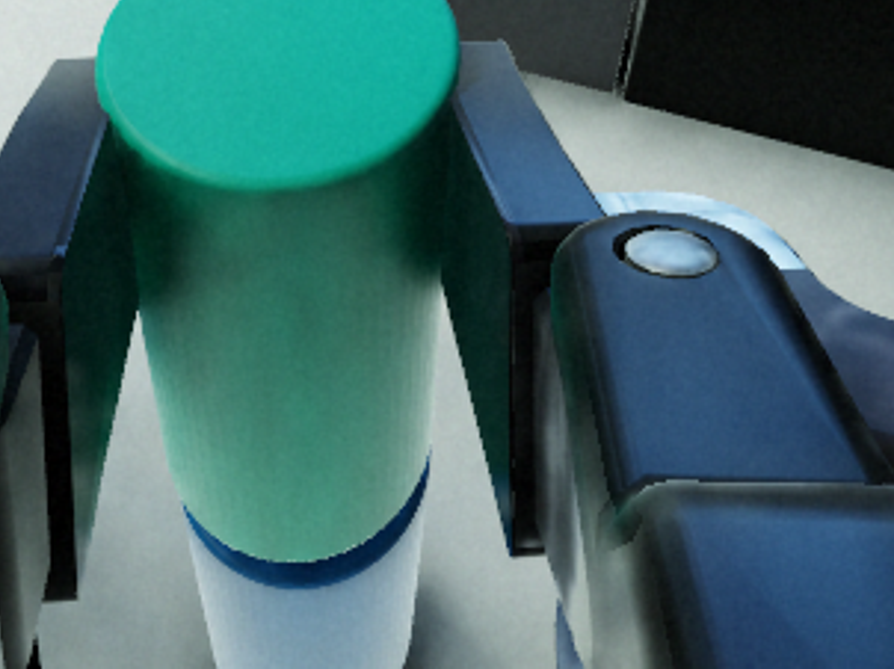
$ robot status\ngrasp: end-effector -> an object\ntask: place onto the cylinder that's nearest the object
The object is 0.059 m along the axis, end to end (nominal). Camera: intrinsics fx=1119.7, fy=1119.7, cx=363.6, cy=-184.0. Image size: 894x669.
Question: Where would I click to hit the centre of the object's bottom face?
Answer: (299, 417)

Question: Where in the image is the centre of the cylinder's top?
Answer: (302, 437)

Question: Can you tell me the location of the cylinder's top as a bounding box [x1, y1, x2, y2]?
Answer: [173, 313, 431, 586]

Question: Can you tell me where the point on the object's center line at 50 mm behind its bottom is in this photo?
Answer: (282, 111)

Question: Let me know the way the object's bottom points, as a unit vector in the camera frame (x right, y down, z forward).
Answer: [-0.01, 0.82, 0.57]

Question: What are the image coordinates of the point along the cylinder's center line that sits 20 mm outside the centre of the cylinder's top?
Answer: (297, 353)

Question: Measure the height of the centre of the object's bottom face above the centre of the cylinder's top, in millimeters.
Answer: 7 mm

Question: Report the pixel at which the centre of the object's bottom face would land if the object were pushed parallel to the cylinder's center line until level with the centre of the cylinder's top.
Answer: (300, 445)

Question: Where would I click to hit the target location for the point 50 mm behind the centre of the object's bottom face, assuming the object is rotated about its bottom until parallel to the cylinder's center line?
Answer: (281, 145)

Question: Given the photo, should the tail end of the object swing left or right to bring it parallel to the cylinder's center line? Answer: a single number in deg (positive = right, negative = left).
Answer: 0

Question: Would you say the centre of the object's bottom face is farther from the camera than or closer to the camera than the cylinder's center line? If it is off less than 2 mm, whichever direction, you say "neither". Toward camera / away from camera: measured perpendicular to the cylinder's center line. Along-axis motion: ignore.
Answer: neither

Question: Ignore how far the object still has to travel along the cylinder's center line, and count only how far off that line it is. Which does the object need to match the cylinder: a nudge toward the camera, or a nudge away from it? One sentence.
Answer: It needs a nudge away from the camera.

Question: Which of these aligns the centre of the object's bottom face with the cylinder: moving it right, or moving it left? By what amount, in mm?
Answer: 0 mm

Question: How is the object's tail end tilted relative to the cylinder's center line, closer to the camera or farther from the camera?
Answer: farther

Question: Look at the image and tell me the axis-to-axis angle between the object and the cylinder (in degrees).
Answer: 4°
